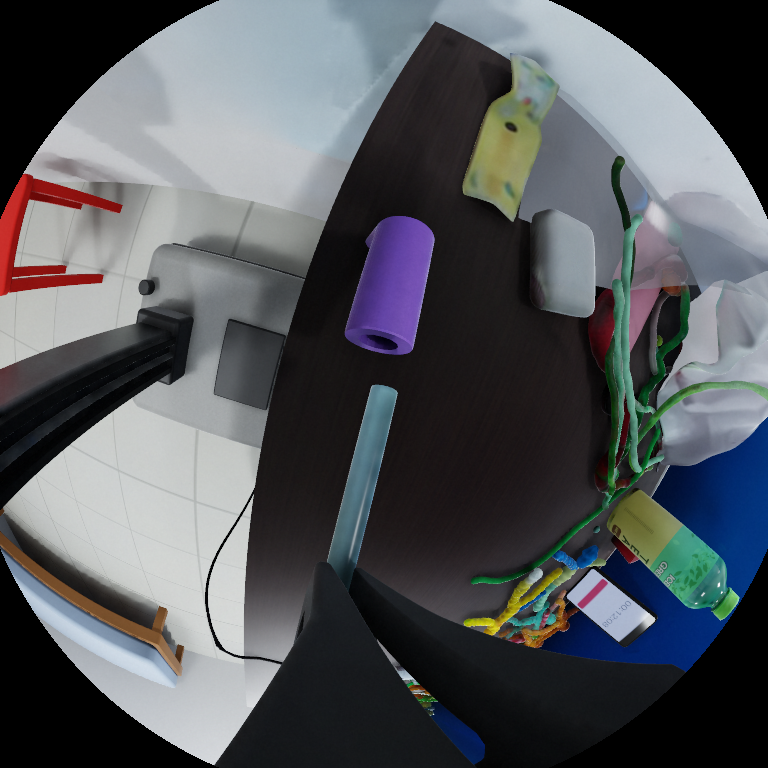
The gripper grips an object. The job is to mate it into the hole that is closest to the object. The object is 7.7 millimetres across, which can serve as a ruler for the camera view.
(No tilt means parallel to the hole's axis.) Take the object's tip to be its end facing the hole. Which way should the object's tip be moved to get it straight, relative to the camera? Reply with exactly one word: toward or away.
toward
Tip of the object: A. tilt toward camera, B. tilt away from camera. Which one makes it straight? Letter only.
A
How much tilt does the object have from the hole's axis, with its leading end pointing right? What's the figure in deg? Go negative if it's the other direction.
1
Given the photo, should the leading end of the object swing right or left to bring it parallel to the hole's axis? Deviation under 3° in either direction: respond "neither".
neither
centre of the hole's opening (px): (378, 342)
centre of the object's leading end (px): (384, 390)
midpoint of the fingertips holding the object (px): (333, 580)
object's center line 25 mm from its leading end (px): (362, 477)
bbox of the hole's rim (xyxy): [358, 334, 398, 349]
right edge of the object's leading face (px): (397, 393)
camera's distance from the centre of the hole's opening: 8.3 cm
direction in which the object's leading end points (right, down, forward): [0.23, -0.92, 0.33]
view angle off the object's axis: 72°
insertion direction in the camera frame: [0.22, -0.96, 0.17]
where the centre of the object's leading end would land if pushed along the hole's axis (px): (393, 348)
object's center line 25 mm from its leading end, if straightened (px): (364, 476)
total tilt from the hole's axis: 9°
